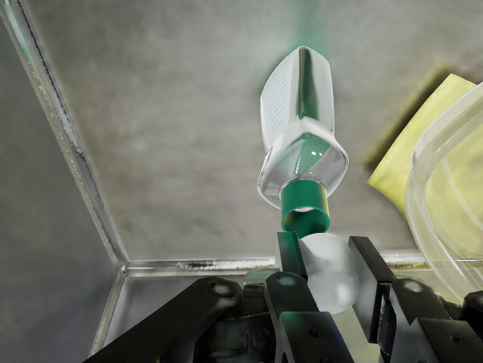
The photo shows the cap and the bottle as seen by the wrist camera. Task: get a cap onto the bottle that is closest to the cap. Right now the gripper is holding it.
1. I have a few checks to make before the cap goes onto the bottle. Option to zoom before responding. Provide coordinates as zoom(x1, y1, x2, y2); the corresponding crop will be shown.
zoom(240, 170, 410, 340)
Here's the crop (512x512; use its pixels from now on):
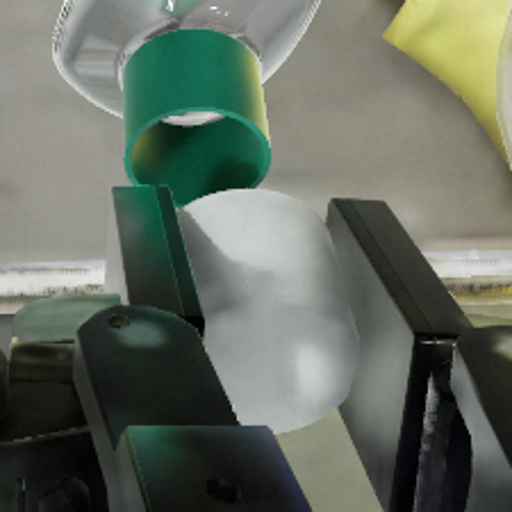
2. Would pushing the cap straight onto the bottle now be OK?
Not yet. Tilt the cap's back end 4° to the left and 5° further from the camera, pivoting on its leading end. Move the cap 4.3 mm to the left and 2.8 mm further from the camera. Then guide it straight on.
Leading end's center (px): [239, 257]
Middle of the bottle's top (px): [197, 160]
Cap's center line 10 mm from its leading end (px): [251, 316]
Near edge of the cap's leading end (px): [233, 188]
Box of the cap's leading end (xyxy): [147, 187, 332, 321]
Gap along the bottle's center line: 19.9 mm
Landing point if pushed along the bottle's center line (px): [227, 143]
